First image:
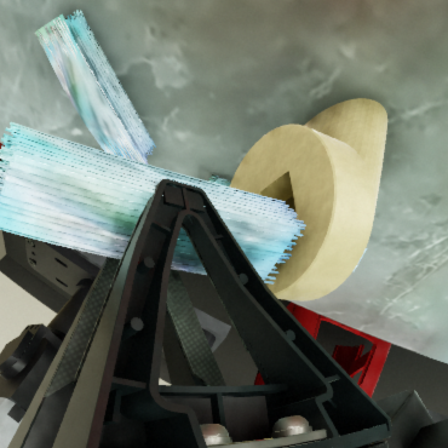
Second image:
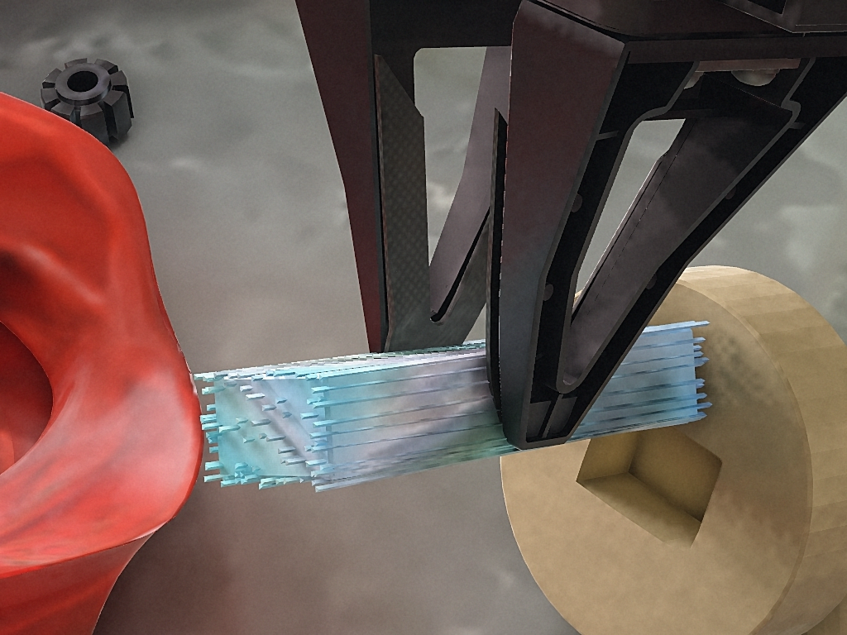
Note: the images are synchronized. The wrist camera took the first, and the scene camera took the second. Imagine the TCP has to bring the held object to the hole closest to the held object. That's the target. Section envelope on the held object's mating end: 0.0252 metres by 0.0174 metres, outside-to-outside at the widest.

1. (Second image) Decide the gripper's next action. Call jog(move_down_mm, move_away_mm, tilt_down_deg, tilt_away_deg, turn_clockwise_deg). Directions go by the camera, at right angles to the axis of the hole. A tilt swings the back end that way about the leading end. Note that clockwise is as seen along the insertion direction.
jog(16.7, 6.1, 0, 1, 29)
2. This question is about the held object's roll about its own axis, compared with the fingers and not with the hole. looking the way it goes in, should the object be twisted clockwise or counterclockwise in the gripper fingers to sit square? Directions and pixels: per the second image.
clockwise
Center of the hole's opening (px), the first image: (269, 208)
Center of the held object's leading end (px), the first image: (281, 243)
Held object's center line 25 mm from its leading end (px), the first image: (222, 232)
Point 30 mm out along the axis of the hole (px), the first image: (203, 190)
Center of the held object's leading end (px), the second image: (655, 372)
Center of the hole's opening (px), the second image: (648, 471)
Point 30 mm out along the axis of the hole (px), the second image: (536, 491)
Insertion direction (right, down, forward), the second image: [0.67, -0.08, 0.74]
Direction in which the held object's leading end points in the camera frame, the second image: [0.66, -0.08, 0.75]
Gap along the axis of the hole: 1.3 mm
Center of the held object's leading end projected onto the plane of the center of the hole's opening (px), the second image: (660, 371)
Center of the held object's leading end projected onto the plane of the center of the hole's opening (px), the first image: (283, 244)
